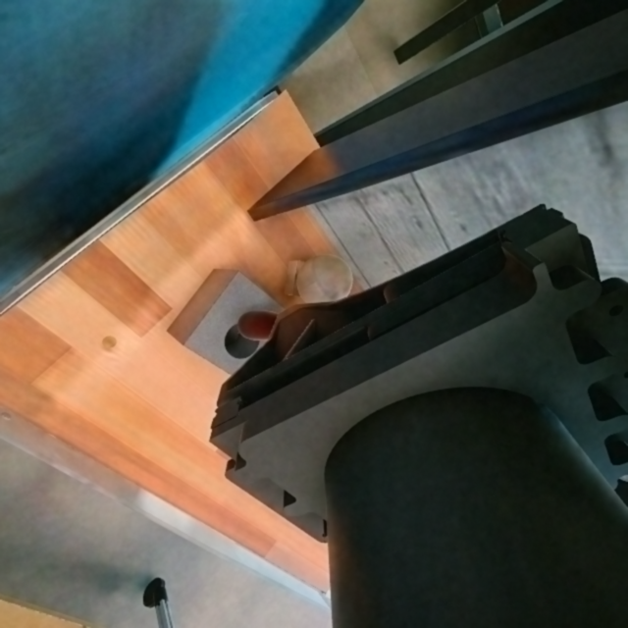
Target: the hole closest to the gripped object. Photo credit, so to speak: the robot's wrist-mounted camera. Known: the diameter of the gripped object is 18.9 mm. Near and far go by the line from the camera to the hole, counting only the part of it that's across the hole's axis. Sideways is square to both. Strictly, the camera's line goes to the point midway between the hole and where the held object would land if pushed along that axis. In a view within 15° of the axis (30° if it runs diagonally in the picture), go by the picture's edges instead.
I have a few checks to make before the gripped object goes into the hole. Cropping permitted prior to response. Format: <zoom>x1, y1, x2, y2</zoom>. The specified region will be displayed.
<zoom>170, 270, 290, 390</zoom>
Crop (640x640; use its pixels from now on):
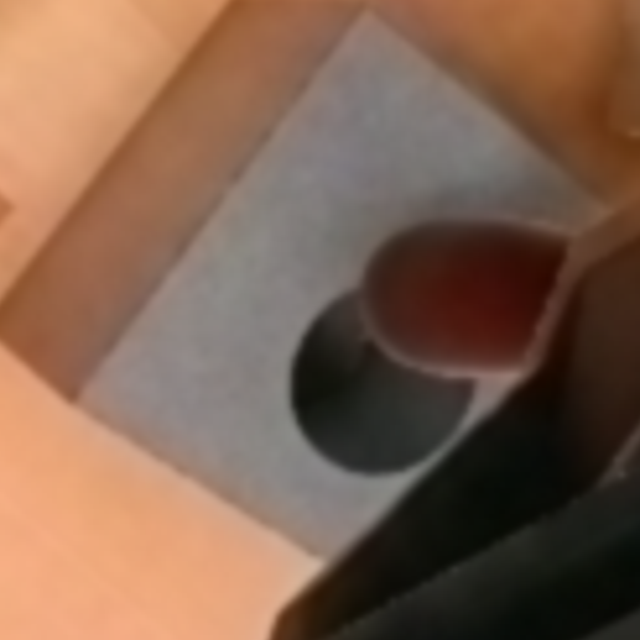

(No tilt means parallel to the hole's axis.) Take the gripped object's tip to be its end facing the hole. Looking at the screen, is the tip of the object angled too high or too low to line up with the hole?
Too low

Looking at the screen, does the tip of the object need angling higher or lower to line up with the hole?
Higher

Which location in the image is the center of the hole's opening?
[386, 378]

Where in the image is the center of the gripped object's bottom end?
[420, 295]

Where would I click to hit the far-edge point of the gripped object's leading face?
[477, 321]

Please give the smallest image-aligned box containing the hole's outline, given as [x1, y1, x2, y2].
[290, 280, 476, 475]

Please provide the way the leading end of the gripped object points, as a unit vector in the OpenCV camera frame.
[-0.60, 0.01, 0.80]

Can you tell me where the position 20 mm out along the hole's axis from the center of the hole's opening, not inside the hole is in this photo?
[451, 411]

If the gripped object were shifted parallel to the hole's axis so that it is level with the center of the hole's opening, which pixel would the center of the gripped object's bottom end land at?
[415, 293]

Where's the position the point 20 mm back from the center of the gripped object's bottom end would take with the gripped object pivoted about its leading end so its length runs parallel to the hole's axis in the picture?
[488, 321]

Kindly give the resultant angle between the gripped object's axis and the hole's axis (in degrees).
9
